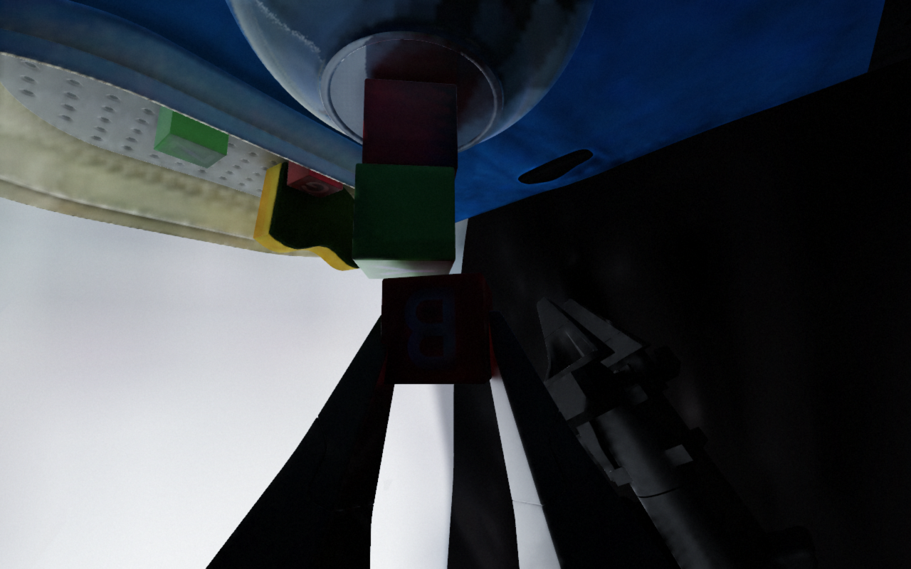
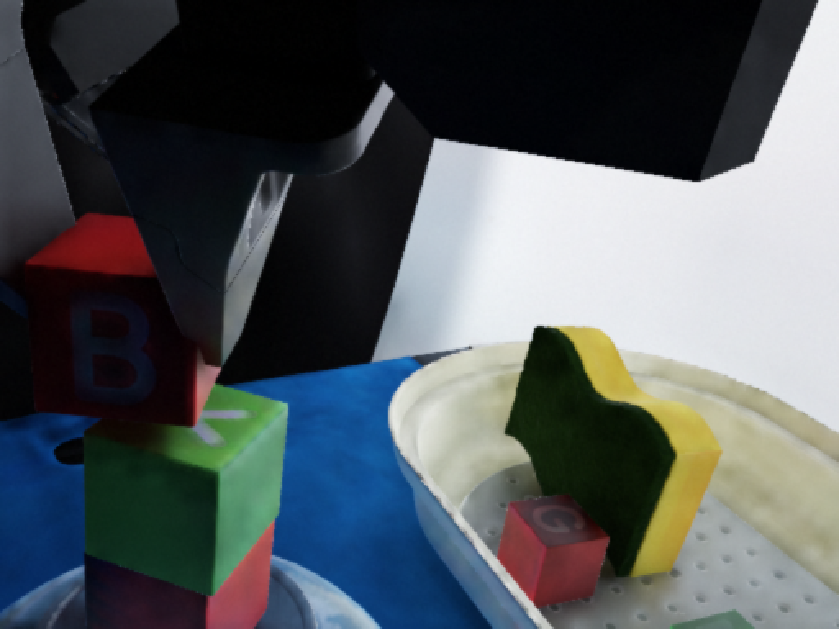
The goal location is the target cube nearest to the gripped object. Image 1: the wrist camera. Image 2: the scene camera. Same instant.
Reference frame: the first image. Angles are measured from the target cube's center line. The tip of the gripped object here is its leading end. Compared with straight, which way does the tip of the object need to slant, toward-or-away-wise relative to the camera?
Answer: Toward the camera
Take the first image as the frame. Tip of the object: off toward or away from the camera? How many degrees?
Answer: Away, 2.4°
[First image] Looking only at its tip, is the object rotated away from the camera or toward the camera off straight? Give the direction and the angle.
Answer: Away from the camera, 2.4°
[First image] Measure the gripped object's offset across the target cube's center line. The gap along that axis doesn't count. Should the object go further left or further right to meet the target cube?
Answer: left
